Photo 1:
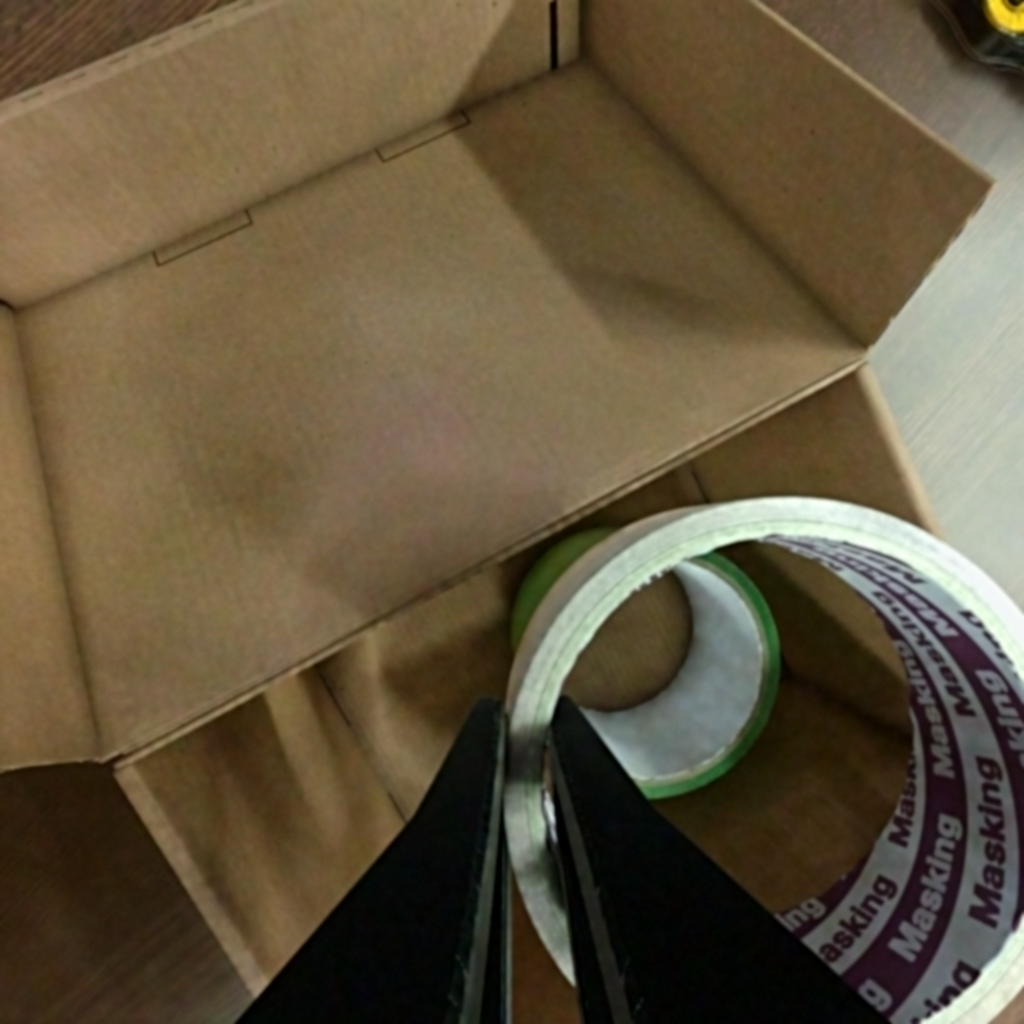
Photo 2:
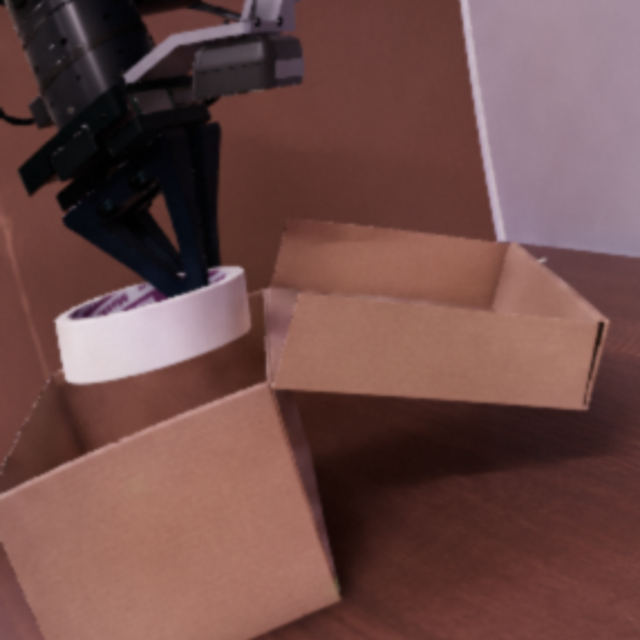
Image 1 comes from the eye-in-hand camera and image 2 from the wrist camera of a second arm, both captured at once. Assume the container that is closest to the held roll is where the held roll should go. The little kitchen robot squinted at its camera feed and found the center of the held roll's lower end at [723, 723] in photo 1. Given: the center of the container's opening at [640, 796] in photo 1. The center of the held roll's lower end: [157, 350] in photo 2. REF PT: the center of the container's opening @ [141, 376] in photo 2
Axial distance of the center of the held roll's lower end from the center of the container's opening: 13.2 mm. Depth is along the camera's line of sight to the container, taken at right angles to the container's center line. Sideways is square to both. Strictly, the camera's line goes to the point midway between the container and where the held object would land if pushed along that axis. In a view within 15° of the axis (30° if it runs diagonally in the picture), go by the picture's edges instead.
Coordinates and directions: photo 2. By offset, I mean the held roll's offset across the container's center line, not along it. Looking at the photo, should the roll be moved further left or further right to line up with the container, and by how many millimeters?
Further left, 11.1 mm
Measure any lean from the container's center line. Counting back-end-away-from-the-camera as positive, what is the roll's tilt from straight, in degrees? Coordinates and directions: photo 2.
1.9 degrees
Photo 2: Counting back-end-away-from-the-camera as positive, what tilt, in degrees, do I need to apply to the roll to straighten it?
-1.9 degrees
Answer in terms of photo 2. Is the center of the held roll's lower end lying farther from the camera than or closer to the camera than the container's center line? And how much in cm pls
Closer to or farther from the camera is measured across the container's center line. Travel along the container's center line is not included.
2.39 cm closer
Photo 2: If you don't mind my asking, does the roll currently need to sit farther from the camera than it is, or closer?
farther
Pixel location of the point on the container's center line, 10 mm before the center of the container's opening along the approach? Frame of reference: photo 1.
[657, 826]
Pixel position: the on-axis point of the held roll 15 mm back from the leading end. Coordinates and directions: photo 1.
[761, 758]
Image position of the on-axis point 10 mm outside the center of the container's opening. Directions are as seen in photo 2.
[135, 356]
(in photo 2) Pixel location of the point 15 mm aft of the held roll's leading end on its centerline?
[152, 316]
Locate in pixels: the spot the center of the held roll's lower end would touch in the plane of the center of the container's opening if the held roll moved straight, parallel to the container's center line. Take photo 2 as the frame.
[166, 377]
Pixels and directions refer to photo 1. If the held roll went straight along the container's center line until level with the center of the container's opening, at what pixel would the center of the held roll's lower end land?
[693, 696]
